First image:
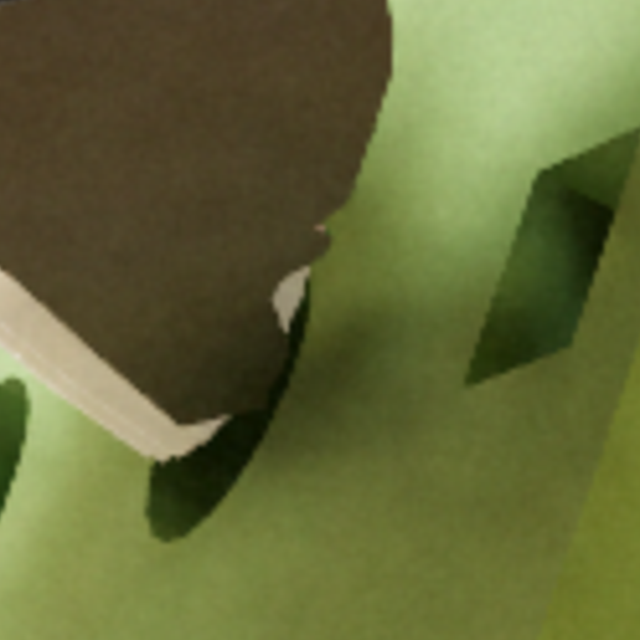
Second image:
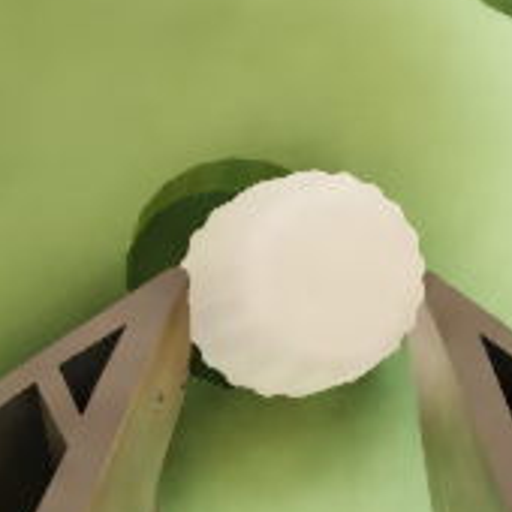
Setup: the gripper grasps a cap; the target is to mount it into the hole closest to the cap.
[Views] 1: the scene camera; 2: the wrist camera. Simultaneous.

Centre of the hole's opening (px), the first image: (228, 395)
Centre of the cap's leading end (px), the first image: (225, 337)
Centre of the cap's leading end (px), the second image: (284, 291)
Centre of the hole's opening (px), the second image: (247, 271)
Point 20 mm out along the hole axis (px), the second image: (313, 191)
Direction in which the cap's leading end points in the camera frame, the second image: [-0.31, 0.07, 0.95]
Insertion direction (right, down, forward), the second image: [-0.30, 0.18, 0.94]
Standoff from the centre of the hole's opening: 1.2 mm
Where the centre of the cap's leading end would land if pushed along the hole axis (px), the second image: (281, 294)
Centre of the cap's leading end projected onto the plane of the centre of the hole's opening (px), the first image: (244, 346)
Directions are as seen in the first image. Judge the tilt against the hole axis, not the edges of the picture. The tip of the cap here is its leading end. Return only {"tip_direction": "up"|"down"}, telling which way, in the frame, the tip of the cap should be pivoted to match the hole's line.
{"tip_direction": "up"}
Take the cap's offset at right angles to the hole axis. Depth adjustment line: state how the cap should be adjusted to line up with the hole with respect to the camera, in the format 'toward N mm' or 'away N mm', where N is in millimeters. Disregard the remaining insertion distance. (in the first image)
toward 1.2 mm
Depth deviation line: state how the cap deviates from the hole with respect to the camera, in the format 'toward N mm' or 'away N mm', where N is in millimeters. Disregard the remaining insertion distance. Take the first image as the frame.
away 1.2 mm
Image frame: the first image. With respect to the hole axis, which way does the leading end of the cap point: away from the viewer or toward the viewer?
Away
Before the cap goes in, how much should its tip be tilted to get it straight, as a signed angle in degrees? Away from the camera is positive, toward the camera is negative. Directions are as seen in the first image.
-3°
